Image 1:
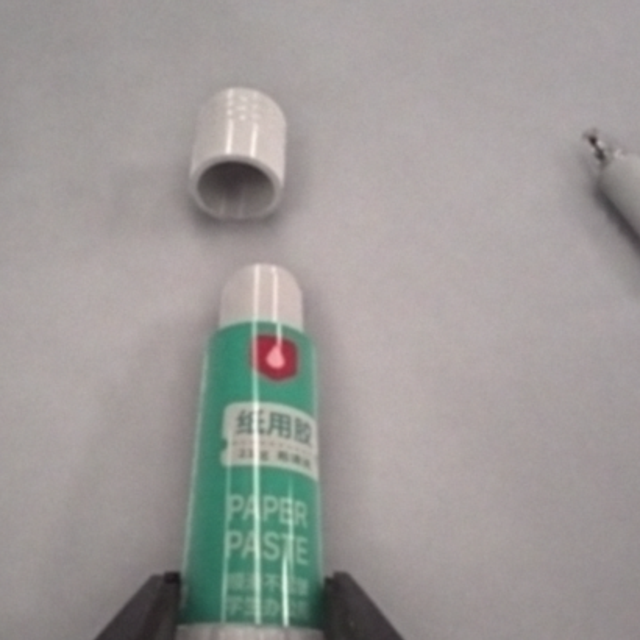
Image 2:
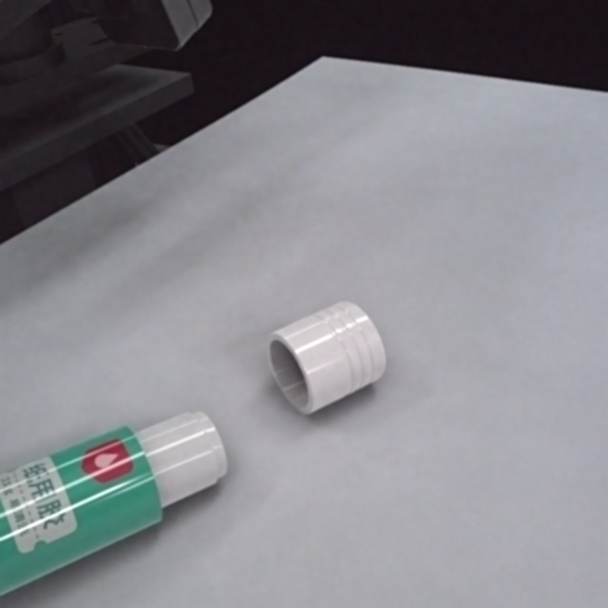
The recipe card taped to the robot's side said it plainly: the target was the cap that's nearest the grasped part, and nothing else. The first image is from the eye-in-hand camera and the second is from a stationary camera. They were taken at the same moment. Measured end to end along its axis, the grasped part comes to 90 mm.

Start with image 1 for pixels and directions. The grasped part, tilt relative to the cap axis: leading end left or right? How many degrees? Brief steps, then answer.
Leading end at (262, 287)
50 mm back along its center line: (255, 485)
If it were straight, that would be at (250, 491)
The difference has a component of 3.5 px right
At about 4.97 px/mm, that's 3.5 / 4.97 = 0.7 mm
Its tail end leans asin(0.7 / 50) = 1° that way, so its leading end points left
Answer: left, 1°
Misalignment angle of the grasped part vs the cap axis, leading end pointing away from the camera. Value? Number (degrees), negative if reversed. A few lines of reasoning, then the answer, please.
If it were straight, the grasped part would be seen about 56° from end-on
It's seen about 50° from end-on
Its tail end leans 56 - 50 = 6° towards the camera, so its leading end points away from the camera
Answer: +6
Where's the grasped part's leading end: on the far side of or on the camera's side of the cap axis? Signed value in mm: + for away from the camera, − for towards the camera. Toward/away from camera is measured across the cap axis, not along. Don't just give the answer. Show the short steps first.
Image 1: leading end at (262, 287), cap at (235, 191)
Image 2: leading end at (211, 443), cap at (288, 374)
Let g be the gap along the axis, d the offset away from image 1's camera, and s the offset to the right in image 1
s ≈ 8.7 mm
In image 1 it looks 22.0 mm out along the axis: 0.72 g + 0.69 d - 0.03 s = 22.0
In image 2 it looks 7.6 mm across the axis (down is positive): 0.67 d + 0.75 s = 7.6
Solving: g = 29.4 mm, d = 1.6 mm
Answer: +1.6
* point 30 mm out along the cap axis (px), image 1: (227, 284)
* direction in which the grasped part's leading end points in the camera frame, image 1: [0.03, -0.85, 0.53]
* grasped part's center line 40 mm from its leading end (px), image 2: (56, 509)
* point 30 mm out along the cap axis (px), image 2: (192, 419)
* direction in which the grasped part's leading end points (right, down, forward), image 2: [0.83, -0.28, 0.47]
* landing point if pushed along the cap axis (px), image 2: (305, 396)
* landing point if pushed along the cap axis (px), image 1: (267, 198)
